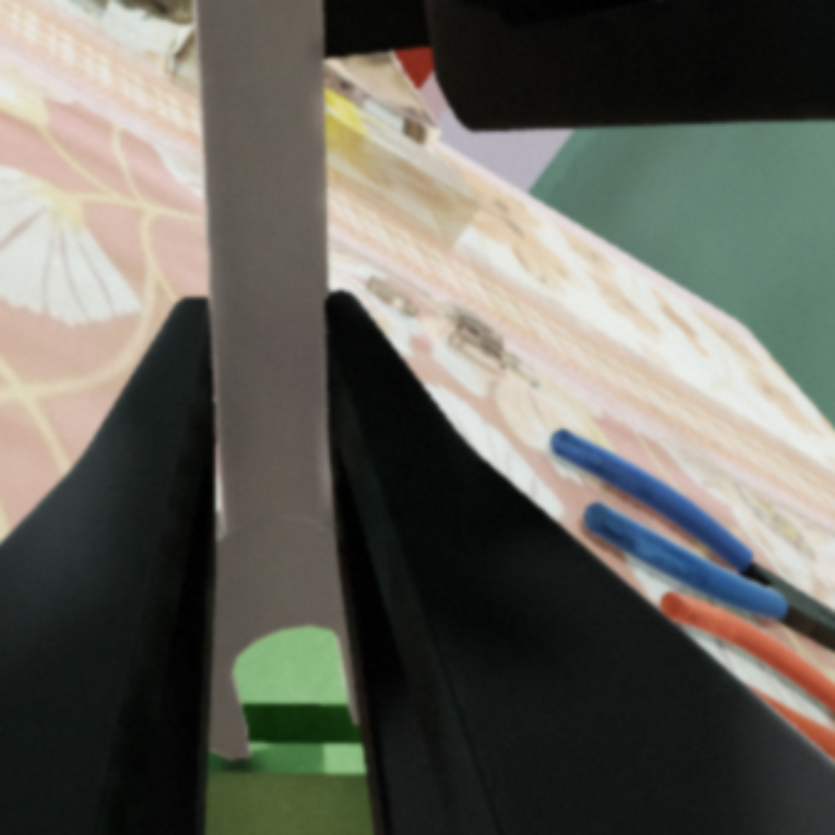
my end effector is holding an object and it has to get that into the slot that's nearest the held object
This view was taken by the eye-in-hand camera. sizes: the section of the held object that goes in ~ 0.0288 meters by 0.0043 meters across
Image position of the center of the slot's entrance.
[364, 724]
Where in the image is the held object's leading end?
[285, 732]
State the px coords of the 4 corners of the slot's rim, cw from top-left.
[239, 702], [485, 706], [495, 746], [239, 742]
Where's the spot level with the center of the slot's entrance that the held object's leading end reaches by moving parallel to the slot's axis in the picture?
[284, 748]
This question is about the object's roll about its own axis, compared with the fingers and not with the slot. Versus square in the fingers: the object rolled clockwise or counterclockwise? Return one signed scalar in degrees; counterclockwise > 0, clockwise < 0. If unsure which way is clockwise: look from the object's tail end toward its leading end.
10
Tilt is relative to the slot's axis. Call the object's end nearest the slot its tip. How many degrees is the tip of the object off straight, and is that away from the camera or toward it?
6°, away from the camera
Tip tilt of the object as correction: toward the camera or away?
As correction, the tip should be tilted 6° toward the camera.
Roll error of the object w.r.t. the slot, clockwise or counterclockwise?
counterclockwise
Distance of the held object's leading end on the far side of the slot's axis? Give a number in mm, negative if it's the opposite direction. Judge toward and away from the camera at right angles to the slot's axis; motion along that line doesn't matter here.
-4.3
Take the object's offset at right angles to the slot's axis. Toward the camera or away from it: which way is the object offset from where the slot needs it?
Toward
